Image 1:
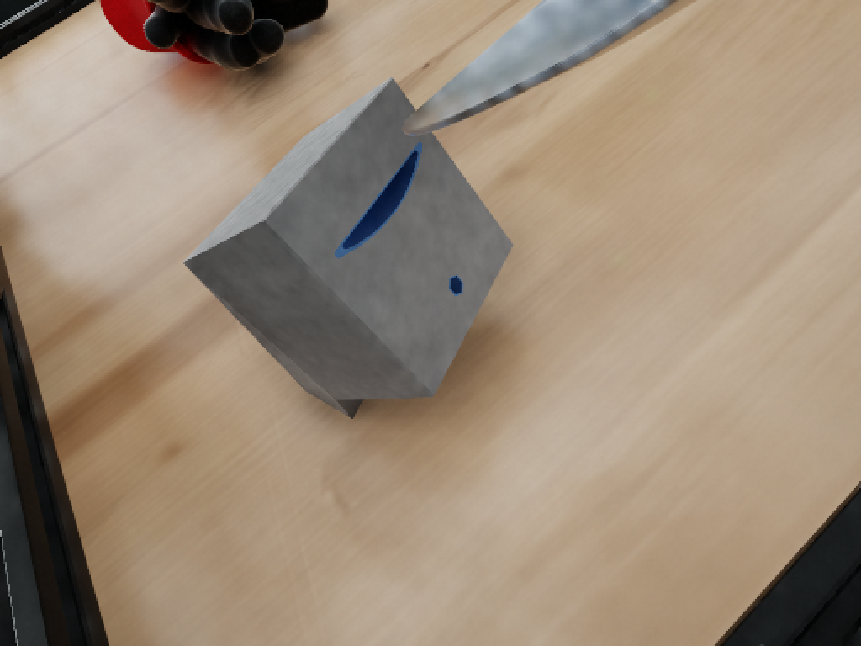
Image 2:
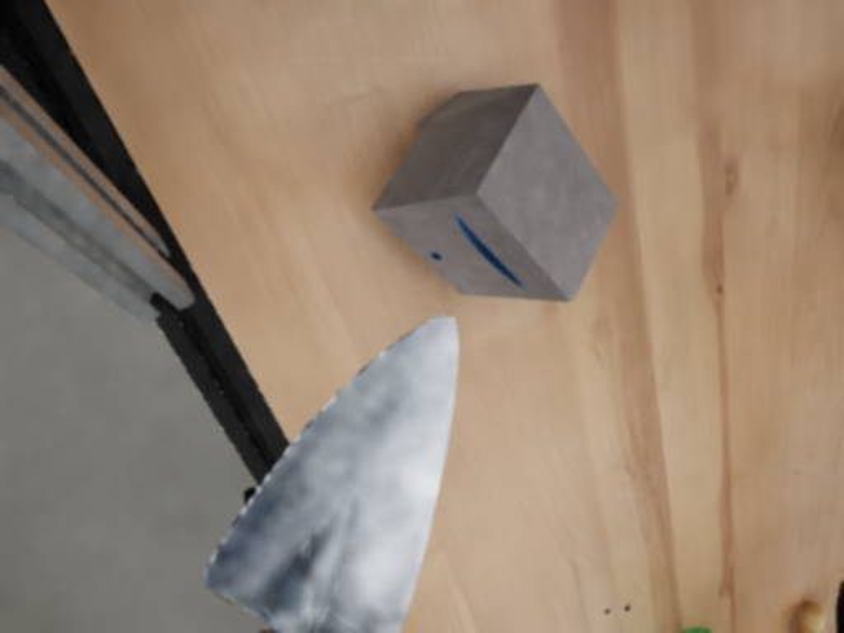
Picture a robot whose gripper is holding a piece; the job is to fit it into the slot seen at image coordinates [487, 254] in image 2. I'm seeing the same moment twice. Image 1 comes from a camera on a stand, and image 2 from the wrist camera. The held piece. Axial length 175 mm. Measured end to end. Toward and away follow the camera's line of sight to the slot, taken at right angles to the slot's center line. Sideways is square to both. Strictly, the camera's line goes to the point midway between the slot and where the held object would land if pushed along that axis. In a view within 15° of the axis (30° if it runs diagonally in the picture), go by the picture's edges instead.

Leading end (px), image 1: (405, 124)
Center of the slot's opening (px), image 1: (387, 202)
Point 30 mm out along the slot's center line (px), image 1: (497, 155)
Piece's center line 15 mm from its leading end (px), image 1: (477, 80)
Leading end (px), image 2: (452, 317)
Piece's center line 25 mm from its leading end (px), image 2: (404, 406)
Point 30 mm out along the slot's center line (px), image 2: (441, 339)
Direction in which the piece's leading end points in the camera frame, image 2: [0.47, -0.83, 0.31]
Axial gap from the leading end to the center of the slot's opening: 28.6 mm
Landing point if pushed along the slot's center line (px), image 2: (502, 225)
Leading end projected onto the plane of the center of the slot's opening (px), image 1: (306, 180)
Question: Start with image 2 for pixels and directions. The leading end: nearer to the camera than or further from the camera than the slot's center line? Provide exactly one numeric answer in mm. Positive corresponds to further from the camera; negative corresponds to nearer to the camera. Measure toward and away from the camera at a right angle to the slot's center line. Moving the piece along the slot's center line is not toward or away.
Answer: -19.4
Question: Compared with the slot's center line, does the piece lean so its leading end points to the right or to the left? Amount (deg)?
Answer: 0°
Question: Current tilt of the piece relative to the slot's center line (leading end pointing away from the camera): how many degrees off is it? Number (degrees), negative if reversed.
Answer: 2
